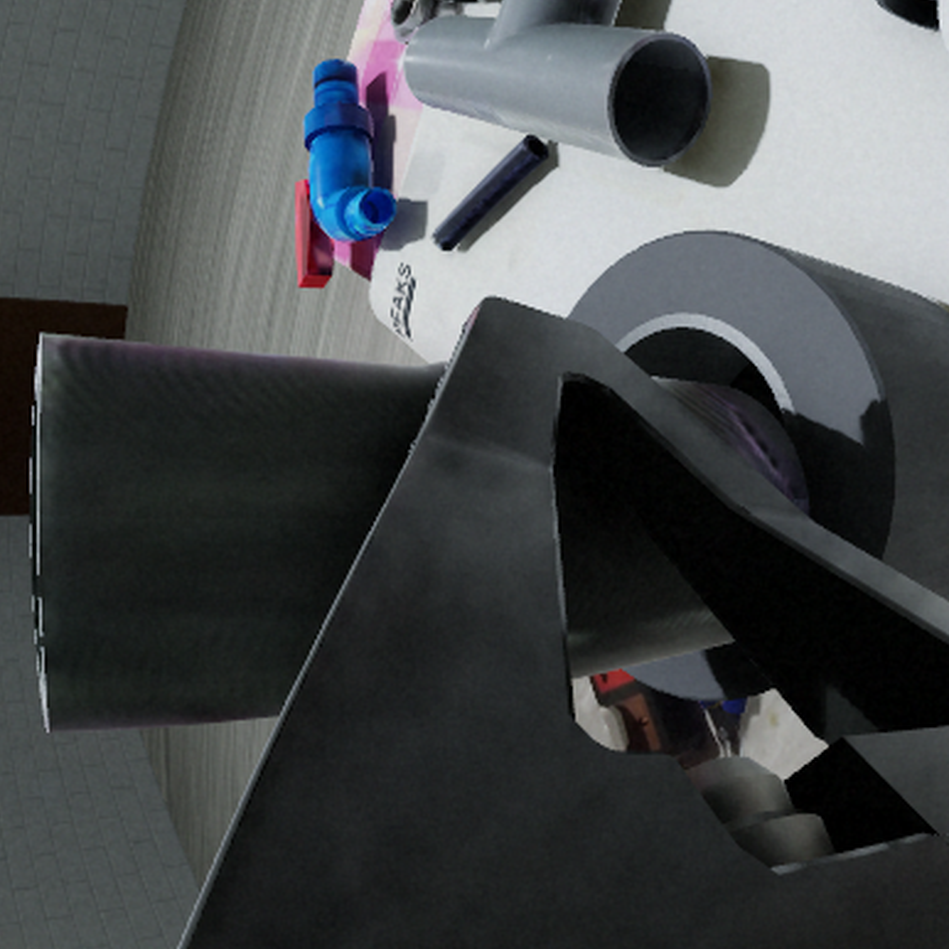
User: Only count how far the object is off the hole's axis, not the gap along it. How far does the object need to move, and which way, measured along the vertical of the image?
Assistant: 7.6 mm toward the top

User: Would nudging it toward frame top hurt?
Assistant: No

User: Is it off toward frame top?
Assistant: No

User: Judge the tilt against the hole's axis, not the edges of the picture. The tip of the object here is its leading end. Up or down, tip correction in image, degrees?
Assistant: Up 2°

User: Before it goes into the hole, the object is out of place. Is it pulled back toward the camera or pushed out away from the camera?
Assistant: Pulled back

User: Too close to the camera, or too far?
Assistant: Too close.

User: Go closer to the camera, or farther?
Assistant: Farther.
